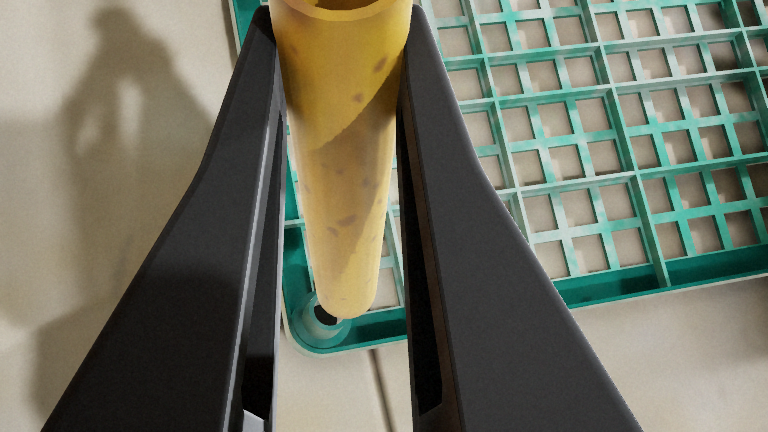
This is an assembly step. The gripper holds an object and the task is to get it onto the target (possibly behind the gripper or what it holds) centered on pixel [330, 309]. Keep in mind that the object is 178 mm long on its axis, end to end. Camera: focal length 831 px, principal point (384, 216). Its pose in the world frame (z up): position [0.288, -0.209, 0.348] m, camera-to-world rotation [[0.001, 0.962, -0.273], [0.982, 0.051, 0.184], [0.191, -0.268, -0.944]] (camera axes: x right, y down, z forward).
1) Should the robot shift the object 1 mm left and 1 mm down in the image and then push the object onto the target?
Not yet. Swing the object's upper end 9° right and 3° down in the image, pivoting on its lower end. Then make that move, and push it straight on.
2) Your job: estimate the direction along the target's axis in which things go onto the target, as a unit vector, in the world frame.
[0.00, 0.00, -1.00]
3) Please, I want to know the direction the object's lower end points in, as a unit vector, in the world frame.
[0.05, 0.15, -0.99]
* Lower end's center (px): (346, 289)
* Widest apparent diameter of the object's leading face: 60 px
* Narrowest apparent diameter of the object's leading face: 58 px
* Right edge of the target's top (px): (351, 310)
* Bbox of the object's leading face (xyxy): [316, 260, 376, 318]
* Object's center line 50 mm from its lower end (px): (345, 245)
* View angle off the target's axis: 12°
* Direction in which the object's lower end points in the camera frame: [-0.04, 0.32, 0.95]
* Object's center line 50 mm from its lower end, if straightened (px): (373, 255)
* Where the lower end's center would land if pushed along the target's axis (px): (331, 307)
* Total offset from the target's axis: 1 mm
